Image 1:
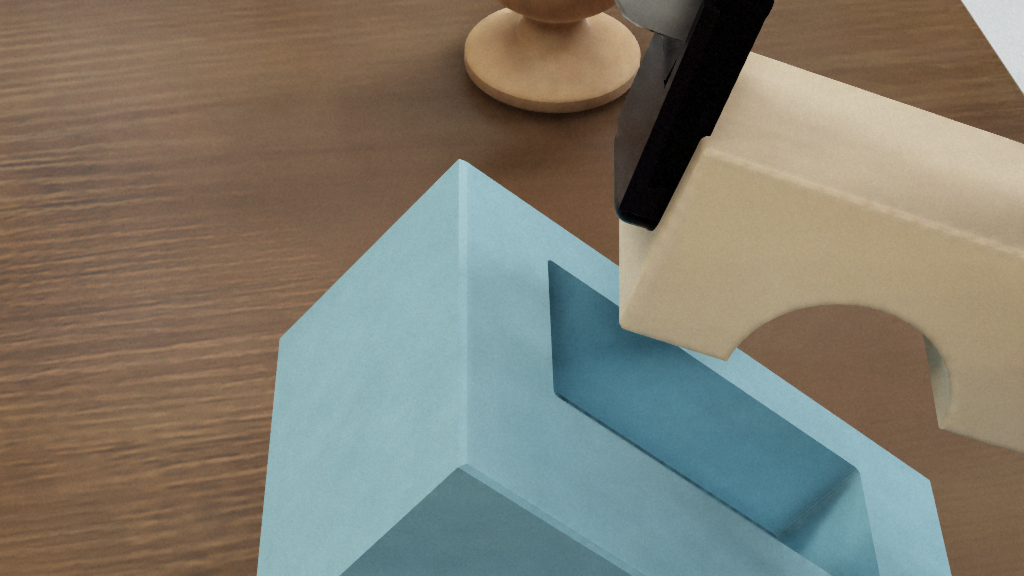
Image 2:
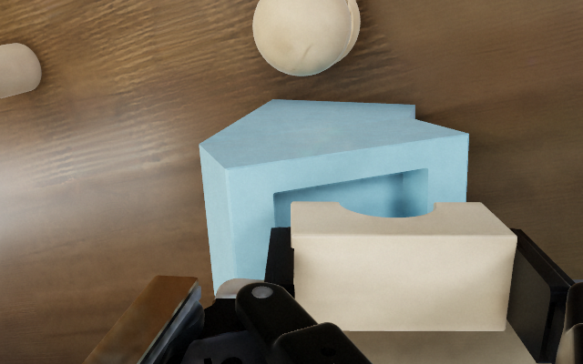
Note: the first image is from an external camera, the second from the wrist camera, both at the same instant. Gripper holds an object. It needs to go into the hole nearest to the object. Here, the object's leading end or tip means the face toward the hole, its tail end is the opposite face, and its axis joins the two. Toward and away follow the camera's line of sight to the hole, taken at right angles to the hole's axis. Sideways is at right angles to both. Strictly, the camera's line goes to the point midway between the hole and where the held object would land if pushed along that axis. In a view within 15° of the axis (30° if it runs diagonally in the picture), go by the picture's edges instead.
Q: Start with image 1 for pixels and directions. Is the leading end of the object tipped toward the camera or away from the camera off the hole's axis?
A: Away
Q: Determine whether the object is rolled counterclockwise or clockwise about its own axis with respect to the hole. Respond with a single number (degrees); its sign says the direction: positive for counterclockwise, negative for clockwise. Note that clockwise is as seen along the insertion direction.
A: -3
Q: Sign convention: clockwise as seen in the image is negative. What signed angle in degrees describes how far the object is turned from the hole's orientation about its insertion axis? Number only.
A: -3
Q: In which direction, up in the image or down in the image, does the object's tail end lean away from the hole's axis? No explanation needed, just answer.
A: Up
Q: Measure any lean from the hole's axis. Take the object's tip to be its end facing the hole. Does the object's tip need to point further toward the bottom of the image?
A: No
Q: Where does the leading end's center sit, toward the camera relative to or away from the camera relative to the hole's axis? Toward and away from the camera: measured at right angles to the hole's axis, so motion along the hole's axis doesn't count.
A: Toward
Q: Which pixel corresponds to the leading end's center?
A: [826, 331]
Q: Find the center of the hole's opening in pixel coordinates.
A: [717, 434]
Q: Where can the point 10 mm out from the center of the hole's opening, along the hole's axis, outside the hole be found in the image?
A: [766, 392]
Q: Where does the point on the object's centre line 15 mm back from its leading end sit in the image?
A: [873, 246]
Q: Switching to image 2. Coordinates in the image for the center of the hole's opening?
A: [355, 219]
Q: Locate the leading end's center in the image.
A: [384, 243]
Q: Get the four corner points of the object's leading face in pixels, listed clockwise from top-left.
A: [290, 200], [481, 201], [472, 284], [290, 283]
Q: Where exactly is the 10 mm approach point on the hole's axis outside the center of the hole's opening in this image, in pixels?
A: [368, 228]
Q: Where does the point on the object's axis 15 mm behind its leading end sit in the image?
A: [392, 263]
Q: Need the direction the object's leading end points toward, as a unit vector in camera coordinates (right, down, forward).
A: [0.00, -0.28, 0.96]
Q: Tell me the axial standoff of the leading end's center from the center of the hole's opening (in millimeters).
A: 23.1
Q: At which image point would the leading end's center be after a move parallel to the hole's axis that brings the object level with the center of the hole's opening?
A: [351, 221]
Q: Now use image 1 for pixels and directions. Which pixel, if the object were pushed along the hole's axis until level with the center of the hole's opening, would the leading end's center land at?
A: [710, 432]
